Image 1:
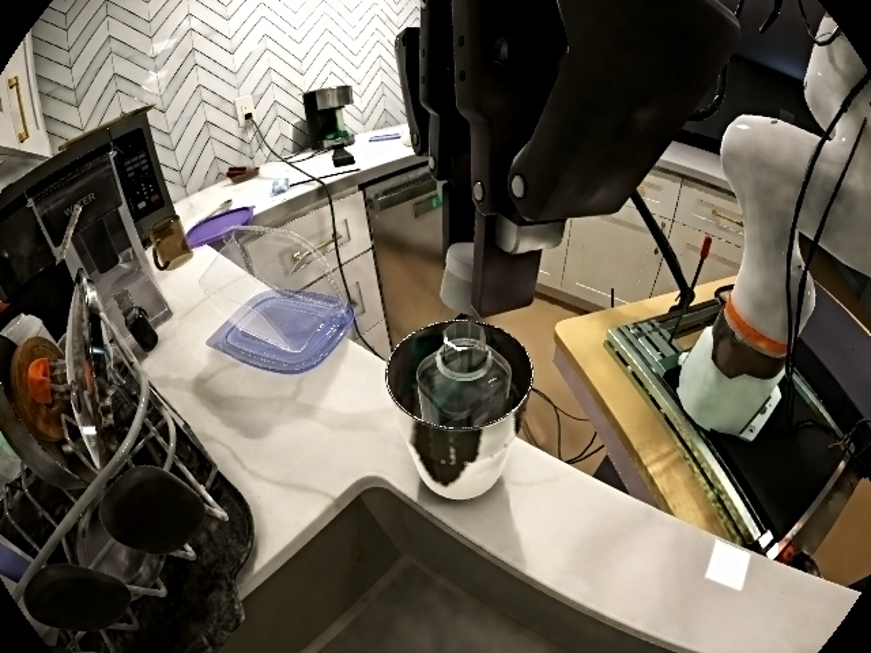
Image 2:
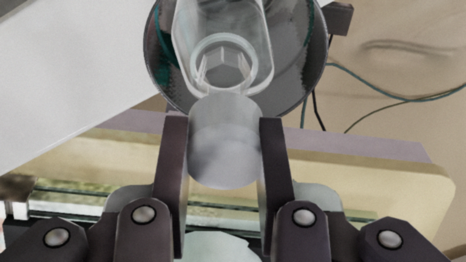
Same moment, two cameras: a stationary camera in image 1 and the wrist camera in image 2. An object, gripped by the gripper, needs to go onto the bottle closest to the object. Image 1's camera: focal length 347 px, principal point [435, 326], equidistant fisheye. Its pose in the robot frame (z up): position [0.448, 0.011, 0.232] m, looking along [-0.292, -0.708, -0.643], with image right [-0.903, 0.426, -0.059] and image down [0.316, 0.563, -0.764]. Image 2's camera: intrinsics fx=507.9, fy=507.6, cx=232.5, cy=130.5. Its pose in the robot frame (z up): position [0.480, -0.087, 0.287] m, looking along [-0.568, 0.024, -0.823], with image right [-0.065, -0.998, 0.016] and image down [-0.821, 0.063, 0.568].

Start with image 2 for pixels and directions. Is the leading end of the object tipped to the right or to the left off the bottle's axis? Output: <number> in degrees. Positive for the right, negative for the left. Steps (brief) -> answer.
Leading end at [225, 118]
10 mm back along its center line: [225, 142]
If it were straight, that would be at [225, 137]
The difference has a component of 0.2 px to the left
At about 3.39 px/mm, that's 0.2 / 3.39 = 0.1 mm
Its back end leans asin(0.1 / 10) = 1° that way, so its leading end points to the right
Final answer: 1
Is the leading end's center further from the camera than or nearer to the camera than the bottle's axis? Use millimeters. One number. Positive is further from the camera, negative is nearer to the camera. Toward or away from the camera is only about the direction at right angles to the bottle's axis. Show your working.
Image 2: leading end at [225, 118], bottle at [224, 84]
Image 1: leading end at [470, 299], bottle at [464, 334]
Let g be the gap along the axis, d the offset away from image 2's camera, and s the offset to the right in image 2
s ≈ 0.4 mm
In image 2 it looks 10.6 mm out along the axis: 0.49 g + 0.87 d = 10.6
In image 1 it looks 13.5 mm out along the axis: 0.75 g + 0.28 d + 0.6 s = 13.5
Solving: g = 16.6 mm, d = 2.8 mm
Final answer: 2.8
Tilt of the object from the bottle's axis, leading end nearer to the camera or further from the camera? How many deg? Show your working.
If it were straight, the object would be seen about 33° from end-on
It's seen about 46° from end-on
Its back end leans 46 - 33 = 13° further from the camera, so its leading end points nearer to the camera
Final answer: nearer, 13°
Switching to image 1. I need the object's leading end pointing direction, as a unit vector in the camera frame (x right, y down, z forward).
[-0.14, 0.80, 0.58]
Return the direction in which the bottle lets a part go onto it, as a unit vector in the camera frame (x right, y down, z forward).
[0.06, 0.76, 0.64]
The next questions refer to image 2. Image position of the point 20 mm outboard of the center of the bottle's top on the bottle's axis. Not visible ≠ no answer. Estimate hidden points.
[224, 117]
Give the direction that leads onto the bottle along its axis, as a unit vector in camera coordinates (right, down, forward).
[-0.02, -0.57, 0.82]
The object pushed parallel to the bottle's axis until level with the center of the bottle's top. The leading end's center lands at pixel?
[225, 91]
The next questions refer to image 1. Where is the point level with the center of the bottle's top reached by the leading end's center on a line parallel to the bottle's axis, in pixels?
[469, 332]
